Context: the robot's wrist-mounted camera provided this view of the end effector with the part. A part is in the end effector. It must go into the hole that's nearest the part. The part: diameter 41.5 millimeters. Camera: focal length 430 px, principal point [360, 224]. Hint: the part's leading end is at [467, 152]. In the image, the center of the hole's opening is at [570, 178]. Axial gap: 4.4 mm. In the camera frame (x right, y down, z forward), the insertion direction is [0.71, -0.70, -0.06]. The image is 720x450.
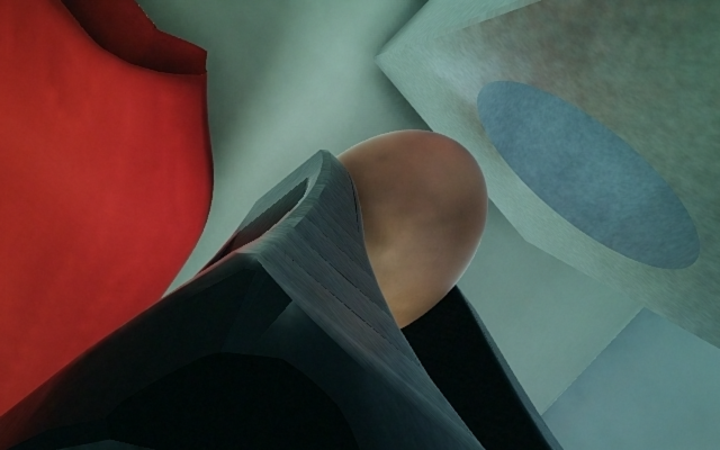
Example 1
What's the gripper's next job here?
Move the part 17.9 mm toward the bottom of the picture and 20.1 mm nearer to the camera. Then push it straight in.
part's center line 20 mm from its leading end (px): [404, 211]
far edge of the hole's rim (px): [536, 195]
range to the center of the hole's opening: 8.6 cm
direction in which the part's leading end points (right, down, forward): [0.73, -0.68, -0.07]
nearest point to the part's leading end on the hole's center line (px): [552, 195]
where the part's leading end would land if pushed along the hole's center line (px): [481, 138]
